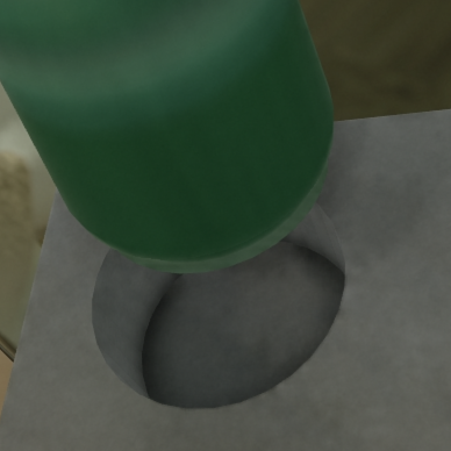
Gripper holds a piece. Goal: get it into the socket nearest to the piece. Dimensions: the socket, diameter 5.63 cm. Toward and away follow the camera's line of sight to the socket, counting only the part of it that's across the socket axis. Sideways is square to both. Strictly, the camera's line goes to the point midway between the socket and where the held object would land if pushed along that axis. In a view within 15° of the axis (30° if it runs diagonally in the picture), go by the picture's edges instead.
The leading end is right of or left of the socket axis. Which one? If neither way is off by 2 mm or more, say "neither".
right
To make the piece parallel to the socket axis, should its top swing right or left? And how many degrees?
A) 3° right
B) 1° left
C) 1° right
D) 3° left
D
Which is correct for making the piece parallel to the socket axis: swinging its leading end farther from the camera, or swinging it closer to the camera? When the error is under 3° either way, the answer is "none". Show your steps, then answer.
If it were straight, the piece would be seen about 41° from end-on
It's seen about 45° from end-on
Its top leans 45 - 41 = 4° farther from the camera, so its leading end points closer to the camera
Answer: farther
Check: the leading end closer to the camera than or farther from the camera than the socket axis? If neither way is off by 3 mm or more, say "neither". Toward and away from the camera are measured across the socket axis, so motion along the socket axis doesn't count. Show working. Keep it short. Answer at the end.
Leading end at (209, 172), socket at (214, 282)
Gap along the axis ≈ 19.6 mm
Pushed straight in, it lands at (235, 224)
Its miss has a component of 39.3 px farther from the camera
Scale that way ≈ 3.75 px/mm
Offset = 39.3 / 3.75 = 10.5 mm
Answer: farther
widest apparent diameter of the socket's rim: 265 px
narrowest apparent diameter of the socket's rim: 219 px
